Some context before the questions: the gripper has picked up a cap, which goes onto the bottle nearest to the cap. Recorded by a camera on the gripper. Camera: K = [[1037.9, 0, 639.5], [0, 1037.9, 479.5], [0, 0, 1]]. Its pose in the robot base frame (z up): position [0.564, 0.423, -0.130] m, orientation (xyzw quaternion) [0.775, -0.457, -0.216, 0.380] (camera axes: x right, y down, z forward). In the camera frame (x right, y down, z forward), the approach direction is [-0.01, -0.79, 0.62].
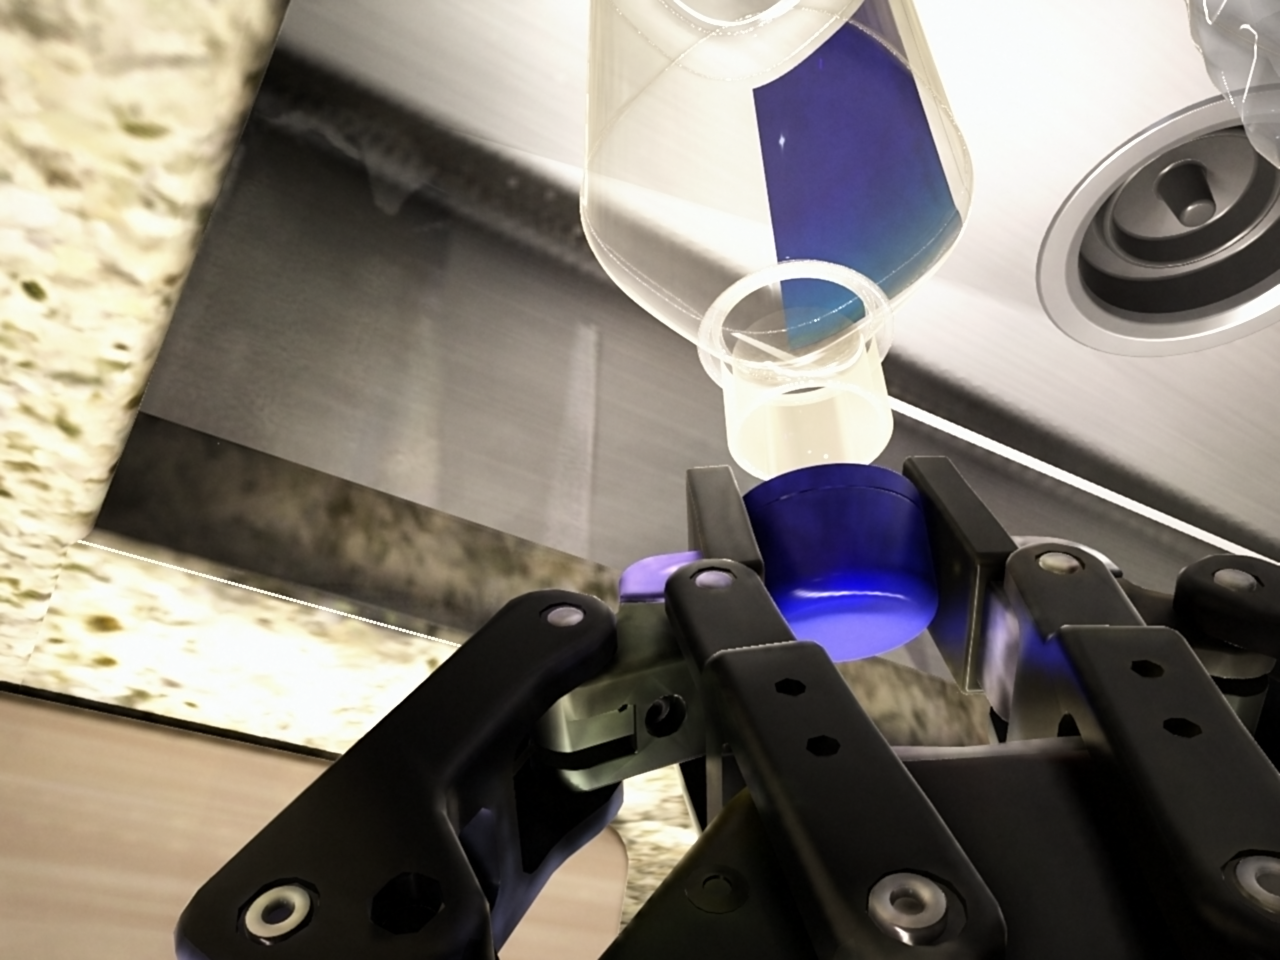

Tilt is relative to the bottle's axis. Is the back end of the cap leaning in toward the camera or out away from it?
away

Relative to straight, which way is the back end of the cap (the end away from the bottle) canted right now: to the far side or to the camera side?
Far side

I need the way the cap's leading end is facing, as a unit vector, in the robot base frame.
[0.07, 0.08, -0.99]

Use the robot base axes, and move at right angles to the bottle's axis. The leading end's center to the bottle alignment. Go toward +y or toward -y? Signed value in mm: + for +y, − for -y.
7.0

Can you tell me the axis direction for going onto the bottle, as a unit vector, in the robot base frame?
[0.00, 0.00, -1.00]

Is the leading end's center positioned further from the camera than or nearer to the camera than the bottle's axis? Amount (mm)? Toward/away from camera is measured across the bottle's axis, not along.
further, 10.3 mm

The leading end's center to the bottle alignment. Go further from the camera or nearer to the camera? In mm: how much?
nearer, 10.3 mm

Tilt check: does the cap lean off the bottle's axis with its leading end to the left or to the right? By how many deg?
left, 1 degree

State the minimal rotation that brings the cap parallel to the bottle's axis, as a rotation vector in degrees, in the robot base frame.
[-5, 4, 0]

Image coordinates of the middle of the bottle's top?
(809, 434)

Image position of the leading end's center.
(822, 514)

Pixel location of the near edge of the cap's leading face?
(815, 463)

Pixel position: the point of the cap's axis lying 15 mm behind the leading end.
(837, 601)

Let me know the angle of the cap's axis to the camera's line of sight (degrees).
60 degrees

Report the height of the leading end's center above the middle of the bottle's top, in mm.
7.9 mm

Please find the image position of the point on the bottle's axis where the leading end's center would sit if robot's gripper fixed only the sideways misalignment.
(815, 475)

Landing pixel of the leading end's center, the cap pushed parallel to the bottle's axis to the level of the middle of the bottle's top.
(816, 474)

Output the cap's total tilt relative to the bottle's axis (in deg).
6 degrees
